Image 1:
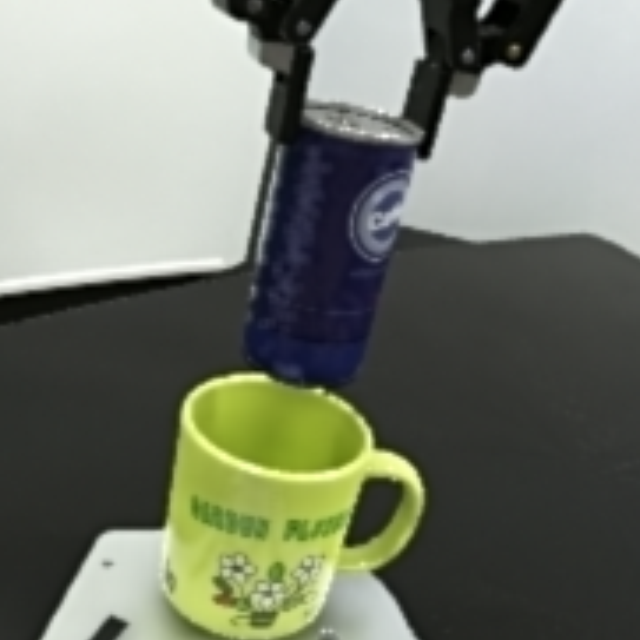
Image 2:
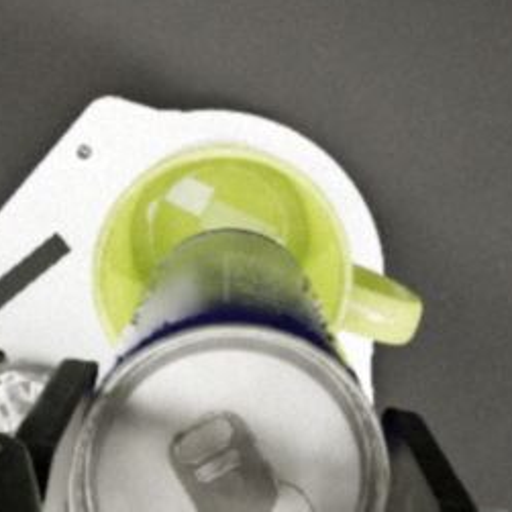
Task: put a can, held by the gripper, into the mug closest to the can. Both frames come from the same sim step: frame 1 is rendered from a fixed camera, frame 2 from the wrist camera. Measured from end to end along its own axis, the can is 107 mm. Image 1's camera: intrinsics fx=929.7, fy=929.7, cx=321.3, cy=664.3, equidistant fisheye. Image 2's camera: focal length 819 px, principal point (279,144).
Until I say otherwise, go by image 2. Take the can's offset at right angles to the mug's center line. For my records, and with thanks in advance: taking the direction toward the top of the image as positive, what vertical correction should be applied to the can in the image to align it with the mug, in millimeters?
+3.8 mm
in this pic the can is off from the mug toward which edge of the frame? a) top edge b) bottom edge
b
